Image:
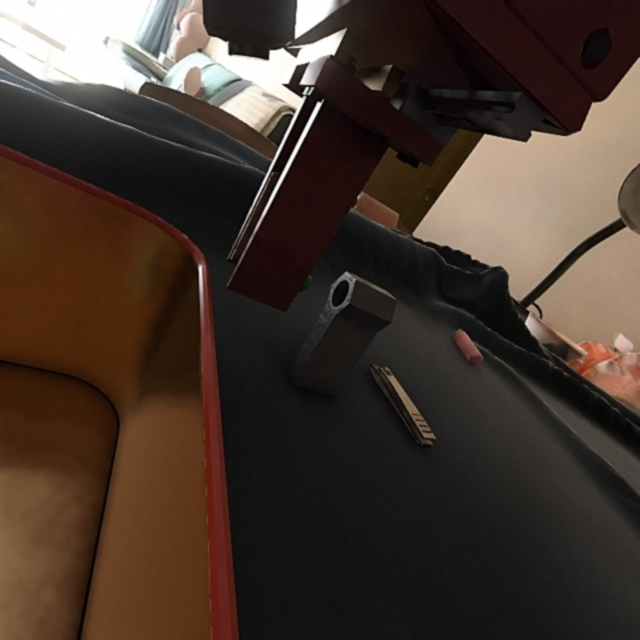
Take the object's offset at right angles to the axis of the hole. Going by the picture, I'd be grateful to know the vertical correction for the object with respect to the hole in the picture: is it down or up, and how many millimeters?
Up, 2.0 mm

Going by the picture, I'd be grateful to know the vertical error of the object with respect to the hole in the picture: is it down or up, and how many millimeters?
Down, 2.0 mm

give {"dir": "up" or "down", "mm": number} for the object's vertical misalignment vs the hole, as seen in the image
{"dir": "down", "mm": 2.0}

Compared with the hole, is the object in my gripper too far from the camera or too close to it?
It's too far from the camera.

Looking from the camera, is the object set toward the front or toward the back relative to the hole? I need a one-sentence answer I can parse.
It is set toward the back.

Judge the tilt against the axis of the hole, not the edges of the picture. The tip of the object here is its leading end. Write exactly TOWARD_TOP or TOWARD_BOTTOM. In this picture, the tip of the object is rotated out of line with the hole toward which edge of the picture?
TOWARD_TOP
